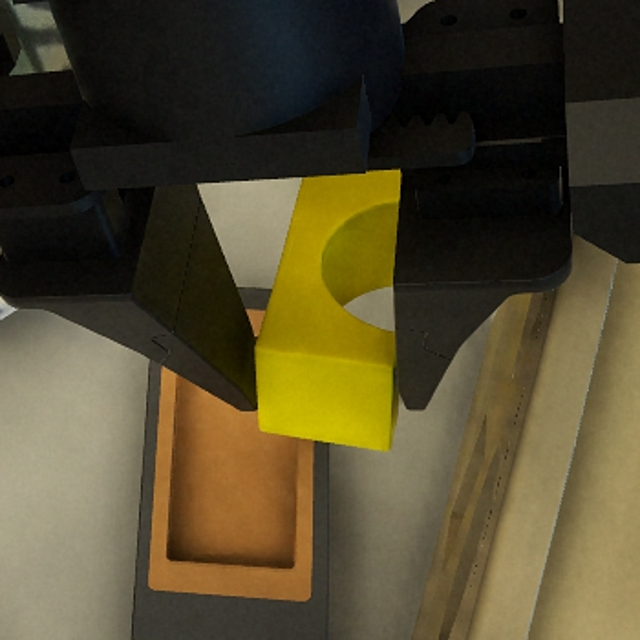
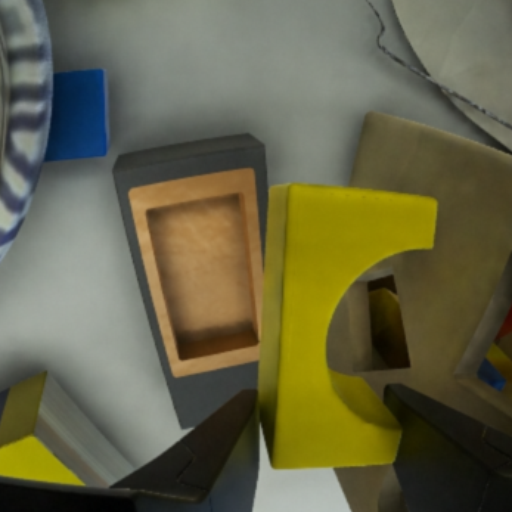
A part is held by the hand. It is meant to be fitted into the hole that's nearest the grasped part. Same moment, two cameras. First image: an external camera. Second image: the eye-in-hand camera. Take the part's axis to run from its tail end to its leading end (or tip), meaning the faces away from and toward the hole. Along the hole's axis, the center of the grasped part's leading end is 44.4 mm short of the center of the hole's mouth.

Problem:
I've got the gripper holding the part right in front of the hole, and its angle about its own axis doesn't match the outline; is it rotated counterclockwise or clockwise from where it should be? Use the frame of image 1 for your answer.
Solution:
It's rotated 10.5° clockwise from where it should be.
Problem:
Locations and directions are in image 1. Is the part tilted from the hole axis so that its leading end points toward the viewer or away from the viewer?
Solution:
toward
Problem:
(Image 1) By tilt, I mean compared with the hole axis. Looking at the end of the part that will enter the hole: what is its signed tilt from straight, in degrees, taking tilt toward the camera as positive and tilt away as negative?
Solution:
16.4°
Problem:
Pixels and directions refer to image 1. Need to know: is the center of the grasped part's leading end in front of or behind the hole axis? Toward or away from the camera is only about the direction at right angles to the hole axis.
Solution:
behind
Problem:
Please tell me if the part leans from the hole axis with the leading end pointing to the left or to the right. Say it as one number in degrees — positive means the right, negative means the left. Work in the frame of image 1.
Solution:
7.5
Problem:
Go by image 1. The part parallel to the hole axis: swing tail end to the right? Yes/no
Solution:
yes
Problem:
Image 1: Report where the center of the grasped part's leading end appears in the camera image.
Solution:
[347, 341]
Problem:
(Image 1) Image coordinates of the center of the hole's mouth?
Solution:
[234, 446]
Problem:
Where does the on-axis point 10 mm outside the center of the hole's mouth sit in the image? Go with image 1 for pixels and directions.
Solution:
[235, 433]
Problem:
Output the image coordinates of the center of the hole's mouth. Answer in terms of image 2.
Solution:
[207, 284]
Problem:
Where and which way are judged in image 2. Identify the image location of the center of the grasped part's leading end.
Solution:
[318, 306]
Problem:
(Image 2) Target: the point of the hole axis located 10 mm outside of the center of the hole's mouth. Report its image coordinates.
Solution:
[211, 298]
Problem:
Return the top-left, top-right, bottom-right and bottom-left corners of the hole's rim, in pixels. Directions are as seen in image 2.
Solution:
[144, 209], [244, 191], [259, 344], [179, 361]
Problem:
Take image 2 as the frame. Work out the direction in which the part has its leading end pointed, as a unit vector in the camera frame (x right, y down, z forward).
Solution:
[-0.11, -0.31, 0.94]
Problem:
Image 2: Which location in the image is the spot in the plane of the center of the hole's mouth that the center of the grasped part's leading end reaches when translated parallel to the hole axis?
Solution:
[274, 239]
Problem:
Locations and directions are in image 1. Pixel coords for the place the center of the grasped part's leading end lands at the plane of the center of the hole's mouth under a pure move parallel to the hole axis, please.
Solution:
[333, 406]
